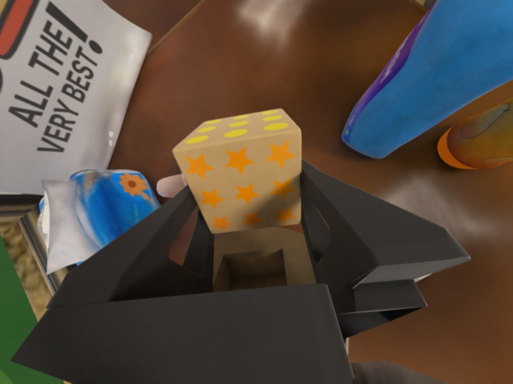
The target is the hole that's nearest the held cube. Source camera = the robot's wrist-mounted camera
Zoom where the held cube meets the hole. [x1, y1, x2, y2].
[100, 84, 400, 384]
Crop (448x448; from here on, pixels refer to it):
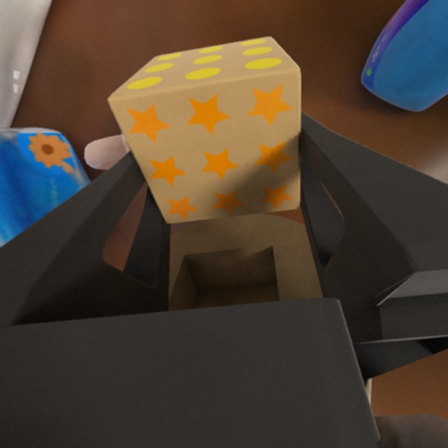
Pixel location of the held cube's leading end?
(231, 175)
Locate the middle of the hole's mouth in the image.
(222, 290)
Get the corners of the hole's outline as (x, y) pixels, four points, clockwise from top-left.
(184, 254), (272, 245), (285, 347), (150, 354)
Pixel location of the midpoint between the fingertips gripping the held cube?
(222, 127)
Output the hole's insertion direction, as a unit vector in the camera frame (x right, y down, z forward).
[0.19, 0.91, 0.37]
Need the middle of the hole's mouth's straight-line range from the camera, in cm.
13.9 cm
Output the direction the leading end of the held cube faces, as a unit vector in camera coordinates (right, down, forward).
[0.15, 0.80, 0.57]
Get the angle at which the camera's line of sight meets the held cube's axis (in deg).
52°
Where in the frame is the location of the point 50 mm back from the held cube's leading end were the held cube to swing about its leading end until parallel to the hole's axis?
(207, 68)
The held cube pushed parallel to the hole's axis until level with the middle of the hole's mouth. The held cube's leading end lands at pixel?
(250, 258)
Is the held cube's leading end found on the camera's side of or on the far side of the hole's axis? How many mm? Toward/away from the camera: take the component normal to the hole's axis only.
Far side, 15 mm
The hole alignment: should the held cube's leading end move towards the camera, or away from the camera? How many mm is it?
Towards, 15 mm
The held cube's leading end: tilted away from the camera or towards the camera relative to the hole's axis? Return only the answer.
Away
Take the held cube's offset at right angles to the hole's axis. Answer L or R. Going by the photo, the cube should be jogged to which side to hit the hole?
L
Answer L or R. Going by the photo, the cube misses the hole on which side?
R
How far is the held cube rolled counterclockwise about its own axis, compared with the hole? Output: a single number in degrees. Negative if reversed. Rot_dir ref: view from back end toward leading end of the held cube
2
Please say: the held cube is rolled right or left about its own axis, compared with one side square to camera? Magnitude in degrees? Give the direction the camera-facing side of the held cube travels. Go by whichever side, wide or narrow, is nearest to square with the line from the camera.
Left, 7°
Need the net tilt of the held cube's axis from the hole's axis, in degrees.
13°
